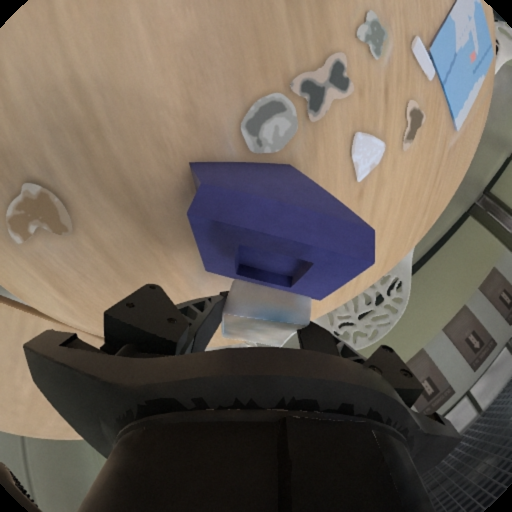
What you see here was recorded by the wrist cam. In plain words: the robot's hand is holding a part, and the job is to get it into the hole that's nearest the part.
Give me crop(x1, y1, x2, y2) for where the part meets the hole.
crop(170, 200, 350, 380)
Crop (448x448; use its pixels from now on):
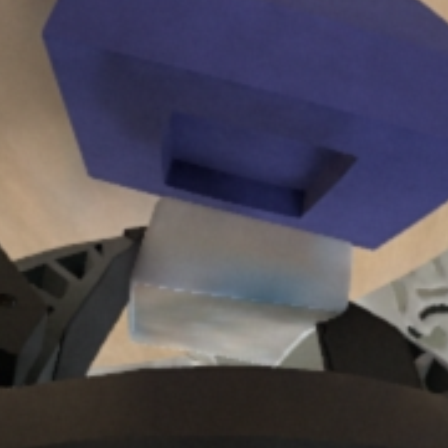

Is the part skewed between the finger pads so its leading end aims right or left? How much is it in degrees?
0°

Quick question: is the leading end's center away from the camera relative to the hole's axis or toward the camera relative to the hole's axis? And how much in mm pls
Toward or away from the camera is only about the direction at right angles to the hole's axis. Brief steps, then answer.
Leading end at (235,265), hole at (244,173)
Gap along the axis ≈ 29.7 mm
Pushed straight in, it lands at (257,173)
Its miss has a component of 3.0 px toward the camera
Scale that way ≈ 1.16 px/mm
Offset = 3.0 / 1.16 = 2.6 mm
Answer: toward, 2.6 mm

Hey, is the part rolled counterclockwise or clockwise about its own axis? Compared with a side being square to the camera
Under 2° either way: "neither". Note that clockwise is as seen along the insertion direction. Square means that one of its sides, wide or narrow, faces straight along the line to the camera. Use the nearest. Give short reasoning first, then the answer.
Across its leading end, its midline runs from (151,243) to (318,286)
Square to the camera, that would run from (151,246) to (320,283)
So it's rolled about 5° clockwise
Answer: clockwise

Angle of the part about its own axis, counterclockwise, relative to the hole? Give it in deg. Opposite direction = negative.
-1

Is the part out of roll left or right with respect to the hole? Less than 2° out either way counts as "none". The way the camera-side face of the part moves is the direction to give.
none

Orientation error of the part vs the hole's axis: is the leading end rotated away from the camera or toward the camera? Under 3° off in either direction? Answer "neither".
away

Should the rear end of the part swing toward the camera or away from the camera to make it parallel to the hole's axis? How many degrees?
away, 13°

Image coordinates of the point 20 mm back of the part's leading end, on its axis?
(221,329)

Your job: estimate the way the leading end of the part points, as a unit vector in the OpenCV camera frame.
[0.22, -0.77, 0.60]

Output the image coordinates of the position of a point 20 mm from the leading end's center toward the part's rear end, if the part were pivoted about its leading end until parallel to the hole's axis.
(219,332)
